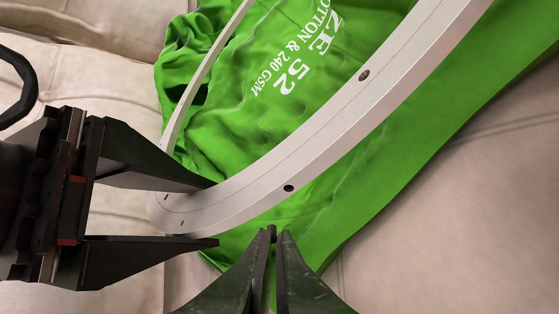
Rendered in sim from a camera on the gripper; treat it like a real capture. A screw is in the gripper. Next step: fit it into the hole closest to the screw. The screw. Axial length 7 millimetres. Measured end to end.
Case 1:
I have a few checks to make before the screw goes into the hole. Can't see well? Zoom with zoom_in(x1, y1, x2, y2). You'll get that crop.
zoom_in(220, 180, 320, 280)
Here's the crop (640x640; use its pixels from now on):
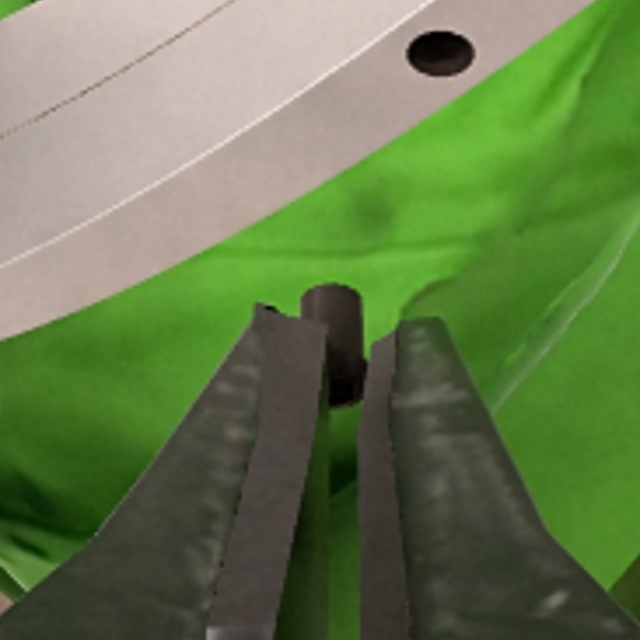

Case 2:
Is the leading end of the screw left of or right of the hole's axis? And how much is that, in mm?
6.7 mm left

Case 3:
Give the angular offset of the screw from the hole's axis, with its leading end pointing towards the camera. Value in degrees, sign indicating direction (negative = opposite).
-1

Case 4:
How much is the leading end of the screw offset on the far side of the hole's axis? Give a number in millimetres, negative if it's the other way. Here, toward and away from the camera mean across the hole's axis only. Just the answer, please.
14.6

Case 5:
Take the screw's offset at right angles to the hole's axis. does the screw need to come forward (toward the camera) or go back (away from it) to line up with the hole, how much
forward, 14.6 mm

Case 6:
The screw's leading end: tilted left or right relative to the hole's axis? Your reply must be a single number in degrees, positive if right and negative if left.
-4

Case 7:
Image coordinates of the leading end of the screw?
(331, 302)

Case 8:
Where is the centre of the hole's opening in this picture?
(440, 54)

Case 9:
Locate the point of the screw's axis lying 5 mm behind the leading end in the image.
(332, 365)

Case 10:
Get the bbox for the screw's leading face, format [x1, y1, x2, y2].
[299, 283, 362, 321]

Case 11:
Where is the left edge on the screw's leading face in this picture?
(299, 303)

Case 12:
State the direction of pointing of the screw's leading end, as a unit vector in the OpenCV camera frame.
[-0.04, -0.66, 0.75]

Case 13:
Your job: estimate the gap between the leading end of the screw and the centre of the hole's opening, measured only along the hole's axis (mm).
9.1

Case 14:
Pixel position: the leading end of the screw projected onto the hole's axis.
(440, 162)

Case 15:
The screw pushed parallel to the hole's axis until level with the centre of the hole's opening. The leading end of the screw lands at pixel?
(336, 194)
